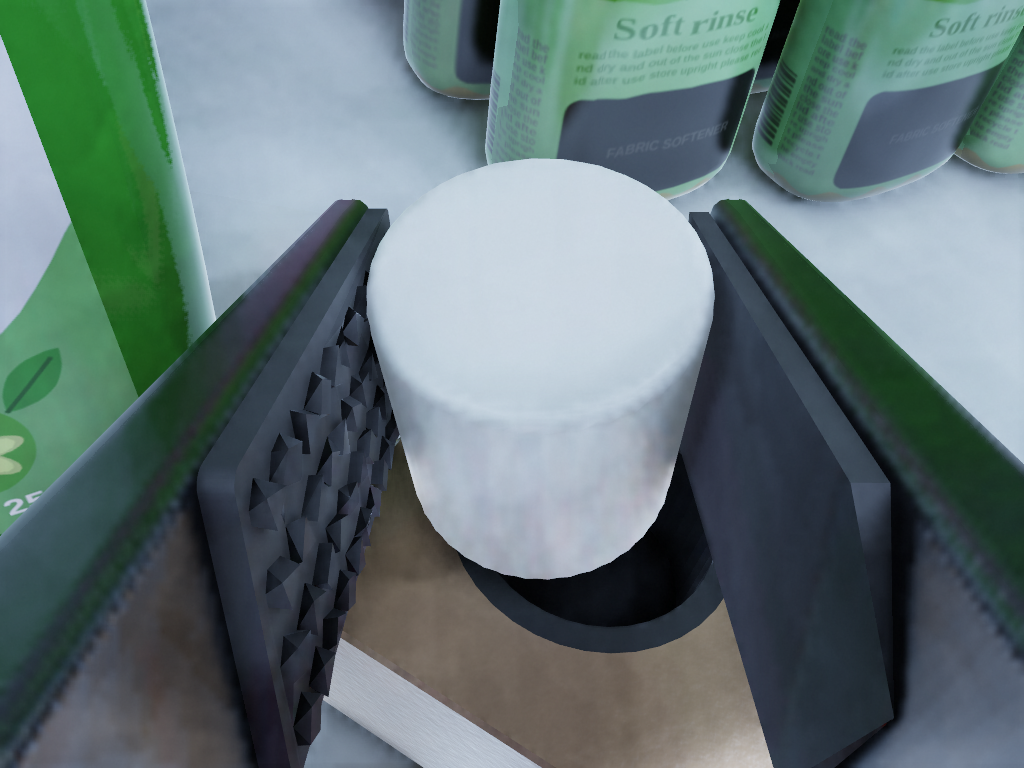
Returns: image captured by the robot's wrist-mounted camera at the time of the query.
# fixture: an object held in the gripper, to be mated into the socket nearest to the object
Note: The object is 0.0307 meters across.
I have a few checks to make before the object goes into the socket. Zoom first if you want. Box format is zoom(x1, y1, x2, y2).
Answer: zoom(240, 160, 840, 760)
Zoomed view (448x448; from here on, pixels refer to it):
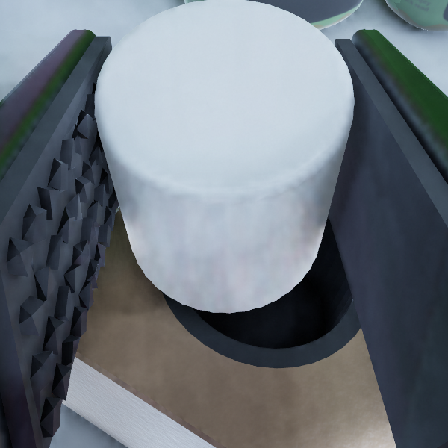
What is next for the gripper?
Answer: Swing the object's back end 6° right and 9° away from the camera, pivoting on its leading end. Shift the object 8 mm right and 3 mm away from the camera. Then push it straight in.
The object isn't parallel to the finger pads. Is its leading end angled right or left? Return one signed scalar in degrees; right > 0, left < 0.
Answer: +1
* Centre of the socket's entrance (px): [265, 260]
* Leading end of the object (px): [224, 222]
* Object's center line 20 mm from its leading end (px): [223, 152]
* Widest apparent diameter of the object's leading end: 191 px
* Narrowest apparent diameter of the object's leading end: 169 px
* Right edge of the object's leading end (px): [319, 246]
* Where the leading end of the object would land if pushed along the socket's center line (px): [216, 258]
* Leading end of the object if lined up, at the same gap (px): [277, 225]
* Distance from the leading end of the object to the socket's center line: 9 mm
